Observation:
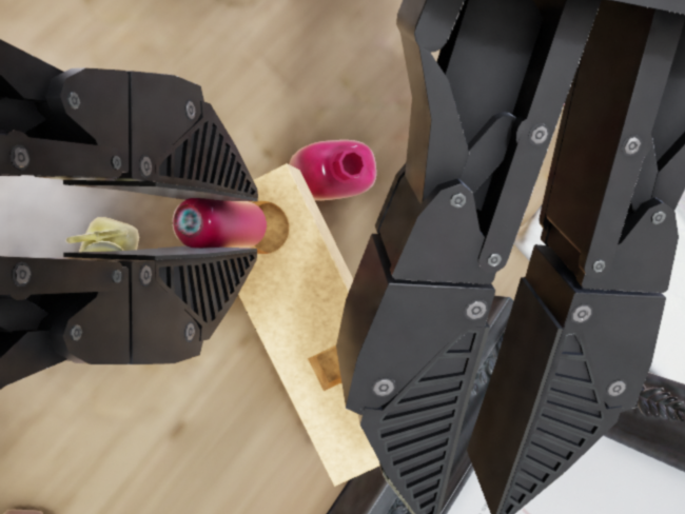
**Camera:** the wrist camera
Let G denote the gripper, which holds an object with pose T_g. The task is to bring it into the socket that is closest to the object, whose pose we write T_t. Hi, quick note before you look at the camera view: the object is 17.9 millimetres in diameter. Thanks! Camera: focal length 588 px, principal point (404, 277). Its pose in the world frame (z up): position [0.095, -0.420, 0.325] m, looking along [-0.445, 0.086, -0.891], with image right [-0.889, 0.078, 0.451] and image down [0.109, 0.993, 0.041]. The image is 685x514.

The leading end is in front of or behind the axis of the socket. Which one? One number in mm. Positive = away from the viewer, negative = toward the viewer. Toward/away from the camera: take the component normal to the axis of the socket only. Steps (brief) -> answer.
Leading end at (246, 224), socket at (262, 227)
Gap along the axis ≈ 5.4 mm
Pushed straight in, it lands at (250, 224)
Its miss has a component of 12.4 px away from the viewer
Scale that way ≈ 2.48 px/mm
Offset = 12.4 / 2.48 = 5.0 mm
So: 5.0

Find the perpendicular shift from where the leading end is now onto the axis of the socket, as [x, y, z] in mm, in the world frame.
[-4.3, 1.5, 2.4]

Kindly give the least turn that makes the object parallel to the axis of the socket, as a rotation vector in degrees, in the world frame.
[-1, -13, 0]

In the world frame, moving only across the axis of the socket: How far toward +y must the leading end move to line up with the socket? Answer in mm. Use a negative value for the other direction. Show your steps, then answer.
Move toward the bottom of the picture ≈ 1.0 mm, along [0.10, 0.99, -0.04]
Move away from the viewer ≈ -5.0 mm, along [0.87, -0.11, -0.48]
y: 1.0 × 0.99 + -5.0 × -0.11 = 1.5 mm
So: 1.5

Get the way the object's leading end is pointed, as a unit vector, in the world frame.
[-0.66, 0.03, -0.75]

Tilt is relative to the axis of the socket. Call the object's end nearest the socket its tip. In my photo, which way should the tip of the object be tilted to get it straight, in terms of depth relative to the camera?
Away from the camera

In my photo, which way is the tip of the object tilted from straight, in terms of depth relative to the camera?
Toward the camera
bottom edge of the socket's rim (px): (262, 254)
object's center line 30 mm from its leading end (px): (201, 223)
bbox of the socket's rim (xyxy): [236, 200, 289, 254]
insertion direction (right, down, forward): [0.03, -0.08, 1.00]
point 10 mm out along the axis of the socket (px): (255, 227)
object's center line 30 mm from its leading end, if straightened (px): (219, 223)
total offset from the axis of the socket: 5.1 mm
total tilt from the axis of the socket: 13 degrees
